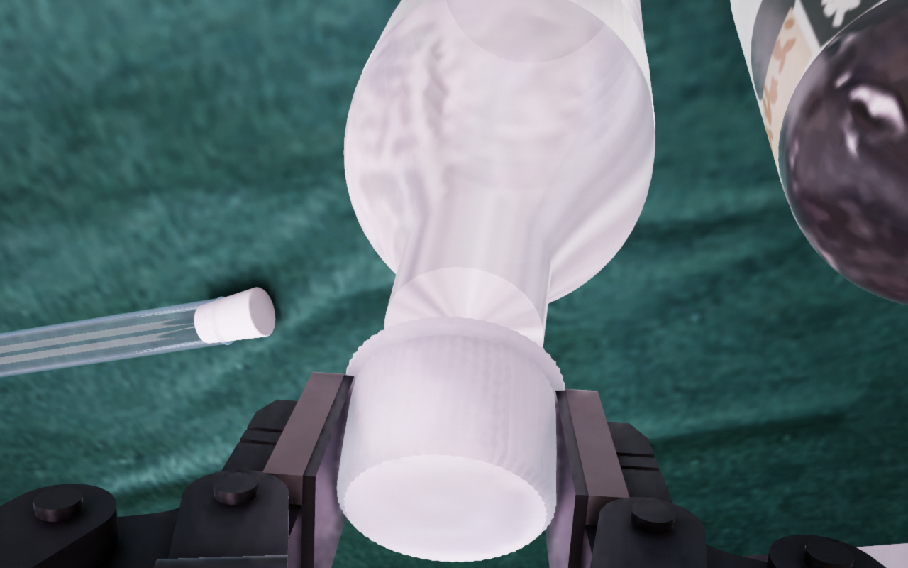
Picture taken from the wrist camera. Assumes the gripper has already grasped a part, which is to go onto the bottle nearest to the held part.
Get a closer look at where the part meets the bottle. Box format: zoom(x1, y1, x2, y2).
zoom(260, 180, 600, 520)
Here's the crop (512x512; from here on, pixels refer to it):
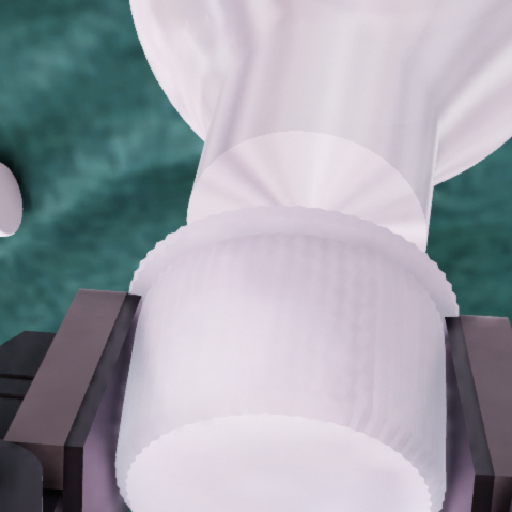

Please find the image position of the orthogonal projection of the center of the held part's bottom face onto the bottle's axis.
x=297, y=281

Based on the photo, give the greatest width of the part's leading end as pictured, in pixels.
330

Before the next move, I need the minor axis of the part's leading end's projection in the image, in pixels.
203

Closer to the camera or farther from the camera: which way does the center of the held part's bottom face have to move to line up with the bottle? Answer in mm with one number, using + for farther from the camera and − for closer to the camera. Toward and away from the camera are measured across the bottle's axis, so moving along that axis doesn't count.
-4.6

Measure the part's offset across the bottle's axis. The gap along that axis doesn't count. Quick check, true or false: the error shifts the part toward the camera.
False

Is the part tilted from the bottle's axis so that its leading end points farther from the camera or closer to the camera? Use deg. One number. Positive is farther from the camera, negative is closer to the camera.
-11

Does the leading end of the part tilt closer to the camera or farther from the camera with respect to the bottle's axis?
closer

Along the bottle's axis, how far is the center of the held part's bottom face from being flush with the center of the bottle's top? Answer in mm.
8.0 mm

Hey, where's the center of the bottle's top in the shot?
x=305, y=233

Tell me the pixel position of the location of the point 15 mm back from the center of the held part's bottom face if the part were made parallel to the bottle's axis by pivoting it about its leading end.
x=274, y=416

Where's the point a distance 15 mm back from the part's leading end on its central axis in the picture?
x=283, y=437

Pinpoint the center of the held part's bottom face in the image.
x=293, y=315

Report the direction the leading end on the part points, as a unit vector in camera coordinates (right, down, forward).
[0.07, -0.72, 0.69]

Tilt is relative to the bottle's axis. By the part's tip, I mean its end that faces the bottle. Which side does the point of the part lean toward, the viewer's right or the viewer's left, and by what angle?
The viewer's left, 5°

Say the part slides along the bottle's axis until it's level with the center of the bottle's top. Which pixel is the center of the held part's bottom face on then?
x=301, y=267
